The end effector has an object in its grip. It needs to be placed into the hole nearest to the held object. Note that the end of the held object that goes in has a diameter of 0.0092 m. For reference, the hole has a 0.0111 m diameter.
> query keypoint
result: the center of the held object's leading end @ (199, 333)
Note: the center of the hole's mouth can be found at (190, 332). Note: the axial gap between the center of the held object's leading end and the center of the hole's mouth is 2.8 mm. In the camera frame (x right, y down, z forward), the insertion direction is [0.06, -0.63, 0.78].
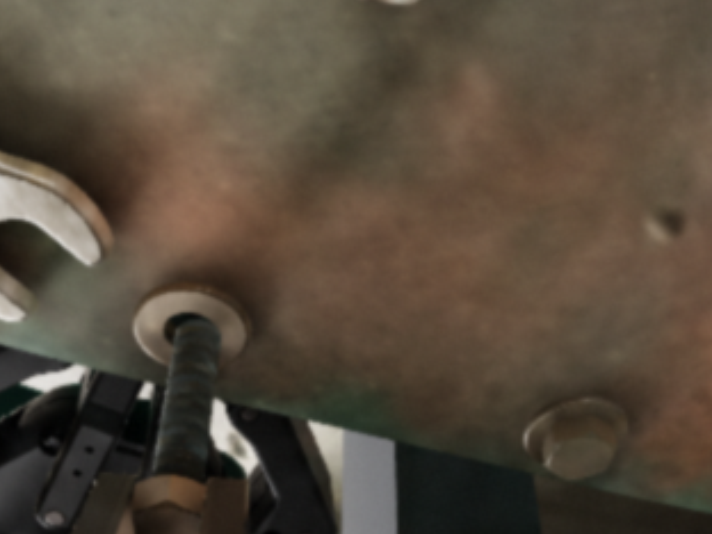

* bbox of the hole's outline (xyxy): [163, 311, 218, 352]
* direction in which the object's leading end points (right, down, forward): [0.05, -0.64, 0.77]
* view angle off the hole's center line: 44 degrees
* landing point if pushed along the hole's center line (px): (200, 323)
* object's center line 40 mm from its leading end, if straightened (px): (170, 497)

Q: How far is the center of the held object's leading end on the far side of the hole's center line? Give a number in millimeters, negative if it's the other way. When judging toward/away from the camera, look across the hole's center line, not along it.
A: -2.8

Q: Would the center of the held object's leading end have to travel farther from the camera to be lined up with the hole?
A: yes

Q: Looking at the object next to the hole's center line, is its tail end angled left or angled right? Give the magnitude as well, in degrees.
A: right, 1 degree
